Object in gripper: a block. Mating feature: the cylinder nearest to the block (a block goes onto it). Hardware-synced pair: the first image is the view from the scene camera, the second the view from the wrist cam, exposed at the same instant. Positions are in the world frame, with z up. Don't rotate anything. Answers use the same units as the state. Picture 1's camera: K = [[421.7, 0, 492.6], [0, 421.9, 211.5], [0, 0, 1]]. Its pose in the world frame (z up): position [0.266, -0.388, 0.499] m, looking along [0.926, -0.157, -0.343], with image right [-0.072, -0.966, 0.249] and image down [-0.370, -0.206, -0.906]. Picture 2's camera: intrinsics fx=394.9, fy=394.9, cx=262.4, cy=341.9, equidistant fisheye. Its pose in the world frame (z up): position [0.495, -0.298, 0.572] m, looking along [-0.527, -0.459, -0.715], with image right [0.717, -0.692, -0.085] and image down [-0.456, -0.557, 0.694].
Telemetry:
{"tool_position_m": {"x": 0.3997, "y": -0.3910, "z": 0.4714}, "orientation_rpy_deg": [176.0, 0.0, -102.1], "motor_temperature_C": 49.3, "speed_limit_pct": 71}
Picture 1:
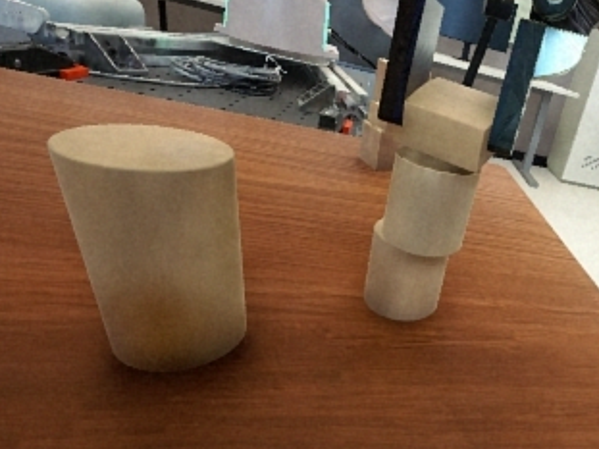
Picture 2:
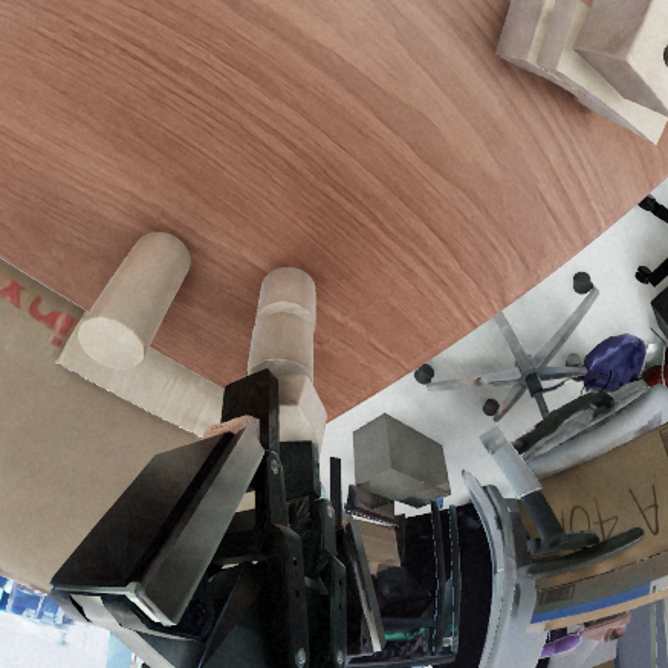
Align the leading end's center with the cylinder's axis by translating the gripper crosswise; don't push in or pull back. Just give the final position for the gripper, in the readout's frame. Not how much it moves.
{"x": 0.3978, "y": -0.3883, "z": 0.4714}

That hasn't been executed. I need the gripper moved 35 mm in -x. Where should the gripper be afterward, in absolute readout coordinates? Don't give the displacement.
{"x": 0.3647, "y": -0.3910, "z": 0.4714}
